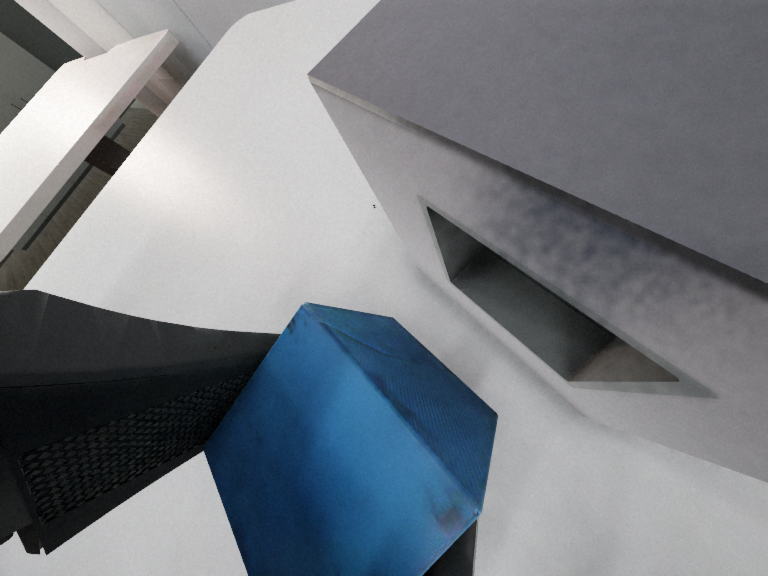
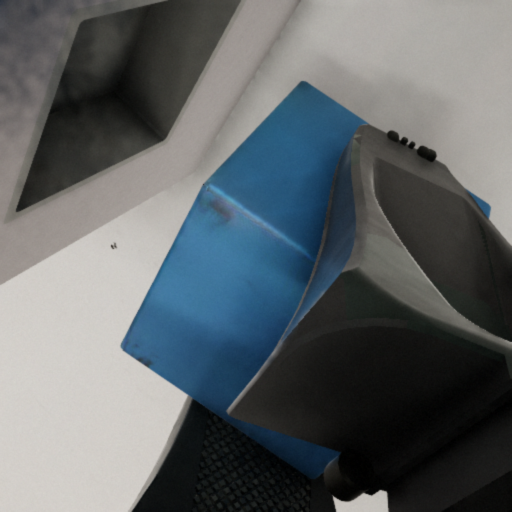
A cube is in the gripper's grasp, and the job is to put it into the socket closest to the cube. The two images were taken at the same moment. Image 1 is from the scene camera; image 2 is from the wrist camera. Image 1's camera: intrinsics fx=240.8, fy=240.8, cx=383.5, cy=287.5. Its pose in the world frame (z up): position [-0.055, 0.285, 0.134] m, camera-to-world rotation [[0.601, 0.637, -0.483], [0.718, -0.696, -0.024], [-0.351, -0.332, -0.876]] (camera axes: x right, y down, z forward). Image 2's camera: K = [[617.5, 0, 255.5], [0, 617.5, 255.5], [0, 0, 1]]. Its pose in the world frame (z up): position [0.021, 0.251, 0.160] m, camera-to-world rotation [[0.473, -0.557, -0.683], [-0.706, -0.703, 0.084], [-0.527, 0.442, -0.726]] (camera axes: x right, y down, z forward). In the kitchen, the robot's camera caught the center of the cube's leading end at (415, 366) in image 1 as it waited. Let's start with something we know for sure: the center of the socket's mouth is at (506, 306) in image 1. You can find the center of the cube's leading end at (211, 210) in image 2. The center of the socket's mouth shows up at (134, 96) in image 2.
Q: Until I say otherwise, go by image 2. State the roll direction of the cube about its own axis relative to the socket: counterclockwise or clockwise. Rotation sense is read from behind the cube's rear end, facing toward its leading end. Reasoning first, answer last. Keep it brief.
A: Across its leading end, its midline runs from (173, 280) to (260, 121)
Matched to the socket, that would run from (174, 278) to (259, 123)
So it's rolled about 2° clockwise
Answer: clockwise
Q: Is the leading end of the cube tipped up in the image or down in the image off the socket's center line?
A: down
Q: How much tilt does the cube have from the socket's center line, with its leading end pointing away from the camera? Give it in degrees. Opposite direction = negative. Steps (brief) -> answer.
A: If it were straight, the cube would be seen about 79° from end-on
It's seen about 84° from end-on
Its rear end leans 84 - 79 = 5° farther from the camera, so its leading end points closer to the camera
Answer: -5
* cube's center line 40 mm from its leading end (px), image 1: (335, 465)
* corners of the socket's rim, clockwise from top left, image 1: (425, 204), (685, 382), (567, 381), (450, 282)
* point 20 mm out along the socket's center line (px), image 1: (454, 355)
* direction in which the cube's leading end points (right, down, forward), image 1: [0.59, -0.80, -0.15]
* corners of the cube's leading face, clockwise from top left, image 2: (302, 77), (217, 226), (117, 349), (201, 183)
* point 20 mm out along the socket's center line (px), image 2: (198, 159)
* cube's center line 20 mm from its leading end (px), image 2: (289, 263)
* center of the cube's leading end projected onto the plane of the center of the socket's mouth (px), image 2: (116, 115)
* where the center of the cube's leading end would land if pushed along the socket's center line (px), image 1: (494, 291)
